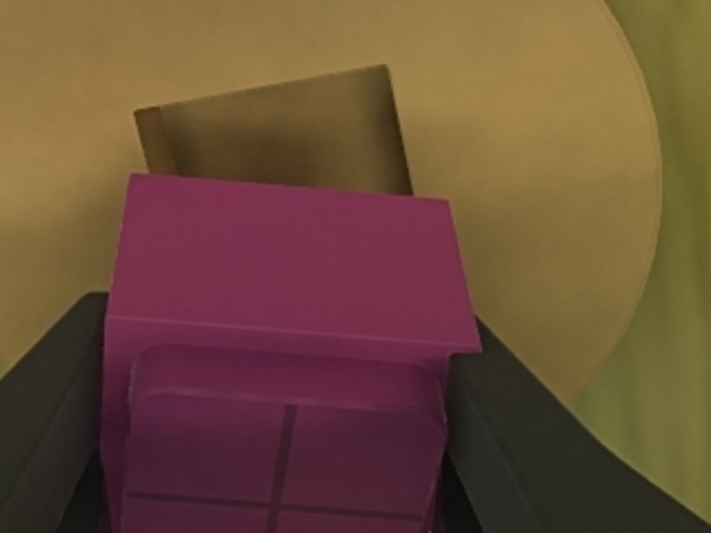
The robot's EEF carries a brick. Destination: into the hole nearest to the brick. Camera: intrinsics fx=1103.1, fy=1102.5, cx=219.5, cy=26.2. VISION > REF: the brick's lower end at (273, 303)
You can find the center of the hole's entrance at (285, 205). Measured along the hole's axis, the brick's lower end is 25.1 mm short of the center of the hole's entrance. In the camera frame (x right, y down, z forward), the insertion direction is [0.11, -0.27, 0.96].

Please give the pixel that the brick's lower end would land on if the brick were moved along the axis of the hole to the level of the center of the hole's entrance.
(285, 202)
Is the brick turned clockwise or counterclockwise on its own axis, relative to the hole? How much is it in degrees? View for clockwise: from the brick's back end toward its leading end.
19° clockwise
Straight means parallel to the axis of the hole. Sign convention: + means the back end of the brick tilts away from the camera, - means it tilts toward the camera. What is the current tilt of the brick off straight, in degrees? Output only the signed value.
+14
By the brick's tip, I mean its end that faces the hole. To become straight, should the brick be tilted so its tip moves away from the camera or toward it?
It should be tilted so its tip moves away from the camera.
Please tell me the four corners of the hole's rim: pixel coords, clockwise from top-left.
(132, 110), (387, 63), (434, 298), (191, 335)
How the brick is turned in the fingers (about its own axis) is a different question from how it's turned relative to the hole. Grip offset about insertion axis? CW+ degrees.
+6°
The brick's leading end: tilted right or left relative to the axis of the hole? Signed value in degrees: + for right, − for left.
-5
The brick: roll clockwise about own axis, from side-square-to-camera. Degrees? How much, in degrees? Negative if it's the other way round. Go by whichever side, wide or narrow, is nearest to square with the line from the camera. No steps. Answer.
6
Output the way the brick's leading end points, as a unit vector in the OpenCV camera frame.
[0.03, -0.51, 0.86]
